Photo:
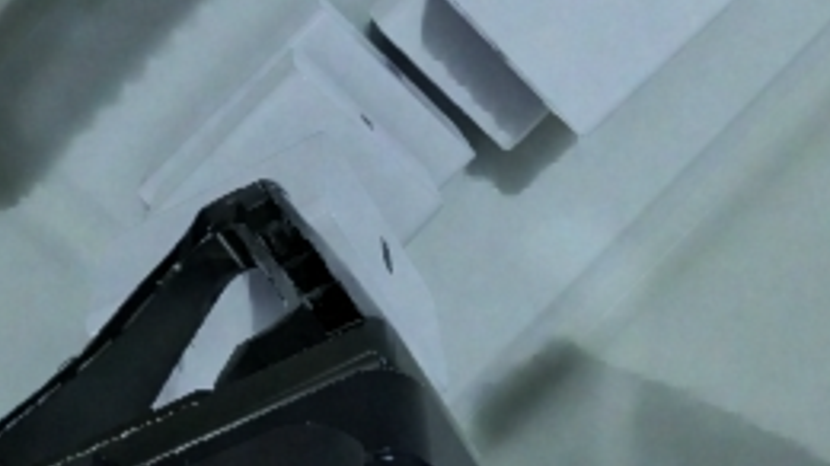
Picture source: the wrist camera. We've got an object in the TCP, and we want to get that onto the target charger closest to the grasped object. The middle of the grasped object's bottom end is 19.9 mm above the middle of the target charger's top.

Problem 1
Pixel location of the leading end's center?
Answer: [272, 265]

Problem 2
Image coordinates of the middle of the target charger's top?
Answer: [294, 218]

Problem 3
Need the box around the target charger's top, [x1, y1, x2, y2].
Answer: [142, 69, 445, 363]

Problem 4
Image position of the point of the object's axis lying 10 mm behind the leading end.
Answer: [271, 300]

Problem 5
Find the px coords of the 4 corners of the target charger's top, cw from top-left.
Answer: [299, 69], [445, 205], [290, 363], [142, 232]

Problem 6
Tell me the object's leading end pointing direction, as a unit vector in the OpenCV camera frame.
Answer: [-0.02, -0.35, 0.94]

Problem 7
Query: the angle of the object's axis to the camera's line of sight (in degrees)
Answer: 34°

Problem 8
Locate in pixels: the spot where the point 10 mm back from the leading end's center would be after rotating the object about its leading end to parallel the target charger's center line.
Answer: [272, 287]

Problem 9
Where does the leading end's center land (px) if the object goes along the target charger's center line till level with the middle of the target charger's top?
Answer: [272, 227]

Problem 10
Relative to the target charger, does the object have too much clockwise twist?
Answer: Yes.

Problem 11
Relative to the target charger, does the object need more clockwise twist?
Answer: No.

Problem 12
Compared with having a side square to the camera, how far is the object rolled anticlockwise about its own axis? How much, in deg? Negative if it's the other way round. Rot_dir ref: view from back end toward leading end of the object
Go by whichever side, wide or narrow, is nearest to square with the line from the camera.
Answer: +32

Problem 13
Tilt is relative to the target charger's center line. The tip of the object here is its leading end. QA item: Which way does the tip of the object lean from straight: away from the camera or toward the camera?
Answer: The tip leans 14° toward the camera.

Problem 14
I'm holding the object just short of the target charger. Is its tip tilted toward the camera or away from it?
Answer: Toward the camera.

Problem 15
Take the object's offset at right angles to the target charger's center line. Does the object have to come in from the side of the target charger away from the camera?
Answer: Yes

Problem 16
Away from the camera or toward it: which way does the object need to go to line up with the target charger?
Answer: toward
